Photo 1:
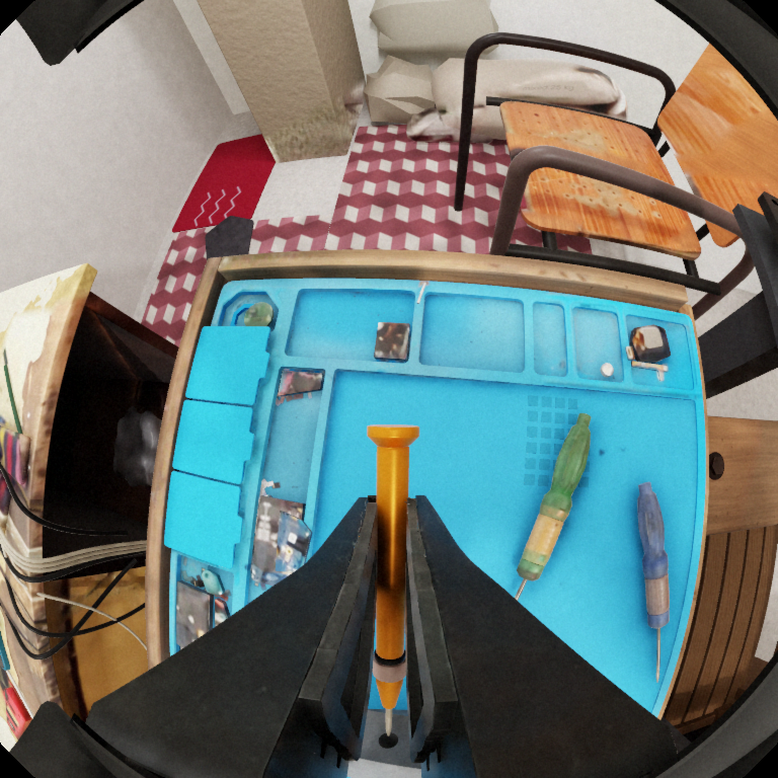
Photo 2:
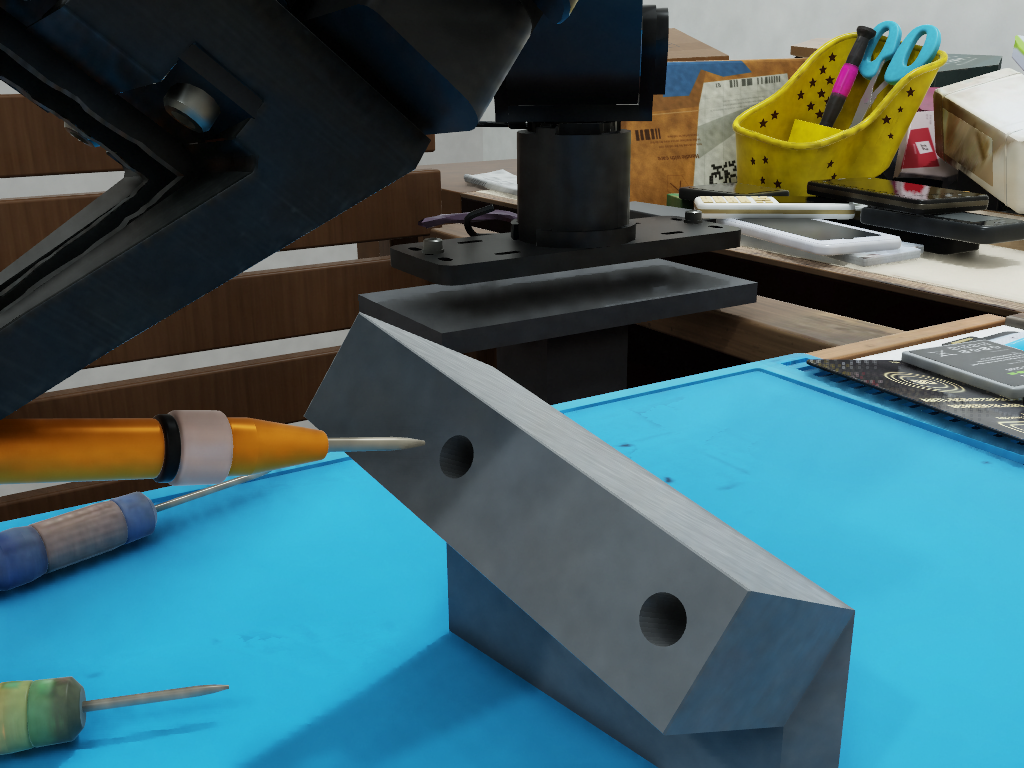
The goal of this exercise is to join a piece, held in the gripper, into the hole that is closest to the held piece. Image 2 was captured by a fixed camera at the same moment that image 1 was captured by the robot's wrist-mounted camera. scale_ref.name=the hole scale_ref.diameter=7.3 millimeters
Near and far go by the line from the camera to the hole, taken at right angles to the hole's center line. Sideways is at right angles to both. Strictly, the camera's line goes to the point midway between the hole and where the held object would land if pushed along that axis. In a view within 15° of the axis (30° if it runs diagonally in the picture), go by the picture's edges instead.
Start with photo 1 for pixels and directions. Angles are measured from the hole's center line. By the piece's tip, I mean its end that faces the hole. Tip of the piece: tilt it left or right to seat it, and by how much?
Right by 18.3°

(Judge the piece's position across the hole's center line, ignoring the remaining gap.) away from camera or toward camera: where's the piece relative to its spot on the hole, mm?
toward camera, 1.3 mm

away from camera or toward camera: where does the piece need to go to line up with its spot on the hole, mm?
away from camera, 1.3 mm

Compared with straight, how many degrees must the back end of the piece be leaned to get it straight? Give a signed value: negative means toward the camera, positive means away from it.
-7.3°

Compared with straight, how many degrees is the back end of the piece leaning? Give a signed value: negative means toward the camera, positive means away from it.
+7.3°

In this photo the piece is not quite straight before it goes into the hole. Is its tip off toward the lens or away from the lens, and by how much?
Toward the lens, 7.3°

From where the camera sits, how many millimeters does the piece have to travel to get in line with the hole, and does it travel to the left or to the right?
1.1 mm, to the left
